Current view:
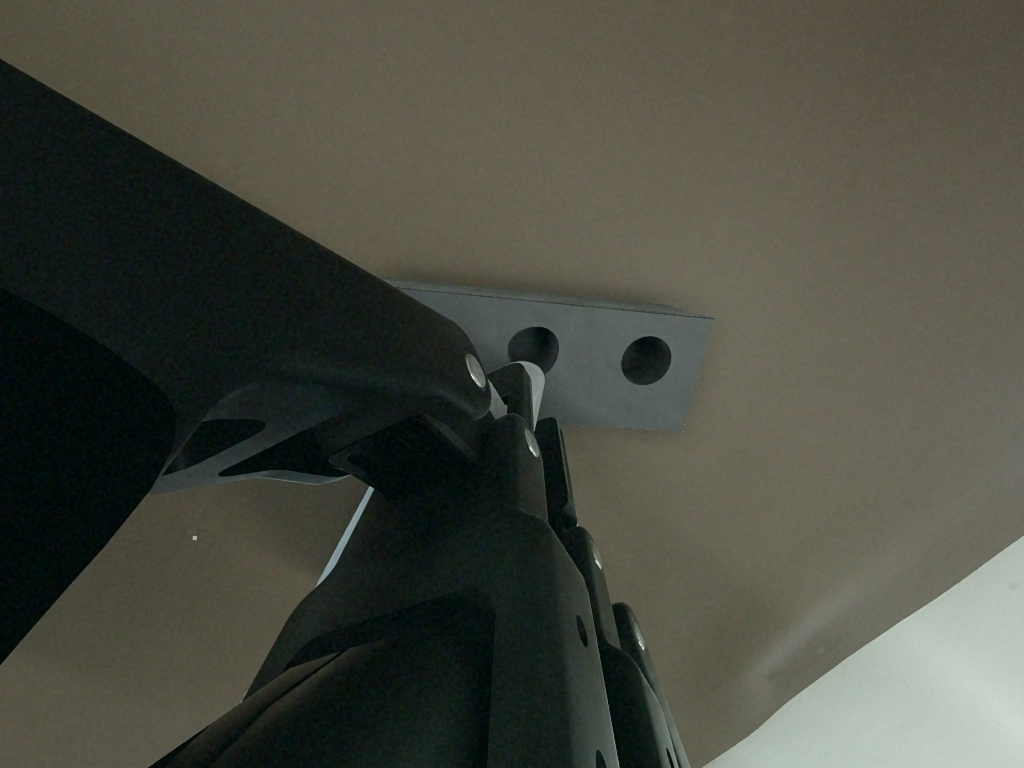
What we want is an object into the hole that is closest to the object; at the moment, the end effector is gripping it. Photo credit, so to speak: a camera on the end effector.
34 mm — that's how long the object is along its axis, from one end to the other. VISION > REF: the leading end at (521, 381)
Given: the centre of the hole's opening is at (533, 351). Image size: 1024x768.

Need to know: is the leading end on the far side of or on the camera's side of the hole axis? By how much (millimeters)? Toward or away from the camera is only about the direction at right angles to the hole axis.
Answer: far side, 7.5 mm
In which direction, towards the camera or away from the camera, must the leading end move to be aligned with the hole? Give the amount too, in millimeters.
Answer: towards, 7.5 mm
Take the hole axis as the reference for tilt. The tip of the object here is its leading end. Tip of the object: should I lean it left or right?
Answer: Left.
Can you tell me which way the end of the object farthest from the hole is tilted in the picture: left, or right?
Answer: Left
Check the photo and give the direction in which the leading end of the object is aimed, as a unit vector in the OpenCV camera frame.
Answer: [0.16, -0.48, 0.86]
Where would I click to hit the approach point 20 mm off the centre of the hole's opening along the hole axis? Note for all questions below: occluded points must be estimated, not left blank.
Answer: (541, 369)
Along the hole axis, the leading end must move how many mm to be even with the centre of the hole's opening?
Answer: 3.4 mm
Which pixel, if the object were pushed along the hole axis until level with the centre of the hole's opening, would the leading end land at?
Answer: (521, 378)
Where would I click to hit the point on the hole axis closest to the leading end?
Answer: (534, 354)
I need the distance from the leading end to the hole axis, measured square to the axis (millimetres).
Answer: 10.4 mm
